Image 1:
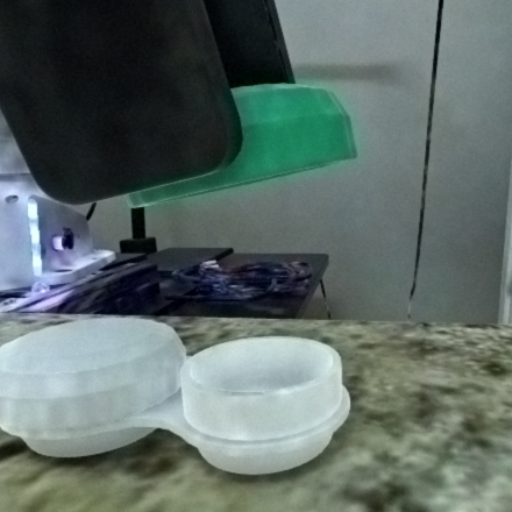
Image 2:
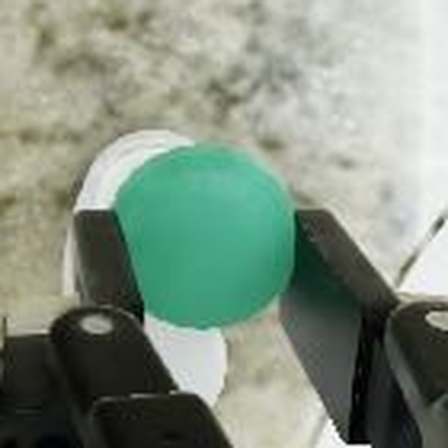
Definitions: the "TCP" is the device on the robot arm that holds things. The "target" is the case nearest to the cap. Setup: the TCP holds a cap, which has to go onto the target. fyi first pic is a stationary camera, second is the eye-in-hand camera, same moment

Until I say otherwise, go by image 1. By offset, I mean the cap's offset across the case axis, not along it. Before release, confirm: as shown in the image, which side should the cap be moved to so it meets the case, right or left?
Right
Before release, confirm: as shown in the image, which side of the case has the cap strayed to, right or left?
Left
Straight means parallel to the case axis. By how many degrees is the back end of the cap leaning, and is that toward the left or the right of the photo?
13°, toward the left.
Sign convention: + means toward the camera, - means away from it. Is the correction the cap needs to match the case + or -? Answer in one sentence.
The correction is -.
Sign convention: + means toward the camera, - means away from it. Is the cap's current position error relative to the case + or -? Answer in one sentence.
The error is +.
